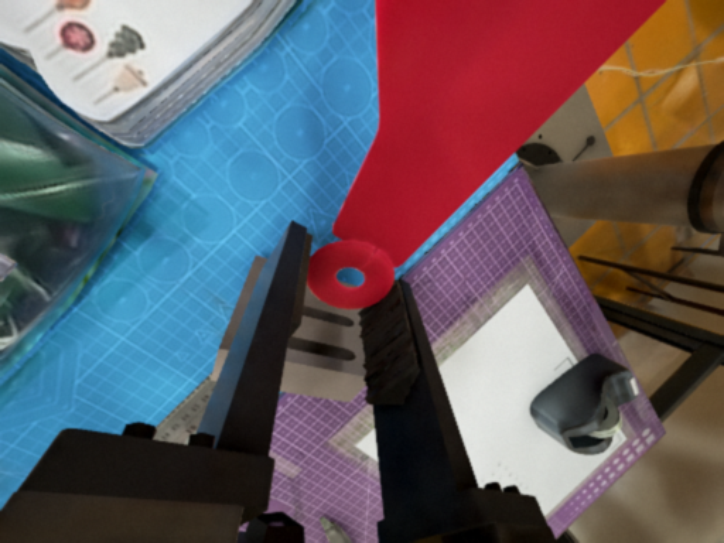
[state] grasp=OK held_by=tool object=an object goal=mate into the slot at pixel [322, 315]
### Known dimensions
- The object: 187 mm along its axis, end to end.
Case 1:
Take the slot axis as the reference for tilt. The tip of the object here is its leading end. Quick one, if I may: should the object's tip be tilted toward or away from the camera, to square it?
Away

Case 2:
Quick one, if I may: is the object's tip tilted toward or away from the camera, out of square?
Toward

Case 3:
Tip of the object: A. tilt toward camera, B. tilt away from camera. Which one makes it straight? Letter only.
B

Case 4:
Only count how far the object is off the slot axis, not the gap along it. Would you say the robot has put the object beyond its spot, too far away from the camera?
No

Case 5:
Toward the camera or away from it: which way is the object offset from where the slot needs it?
Toward
